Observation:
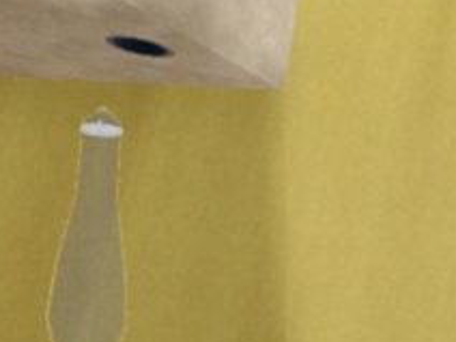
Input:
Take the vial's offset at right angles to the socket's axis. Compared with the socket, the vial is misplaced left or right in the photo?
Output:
Left
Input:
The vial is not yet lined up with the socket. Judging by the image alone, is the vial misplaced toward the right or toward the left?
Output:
Toward the left
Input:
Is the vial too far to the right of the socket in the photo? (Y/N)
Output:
N
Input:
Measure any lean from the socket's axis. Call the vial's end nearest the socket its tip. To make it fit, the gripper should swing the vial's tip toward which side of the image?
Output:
Right
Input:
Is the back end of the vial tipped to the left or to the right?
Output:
right
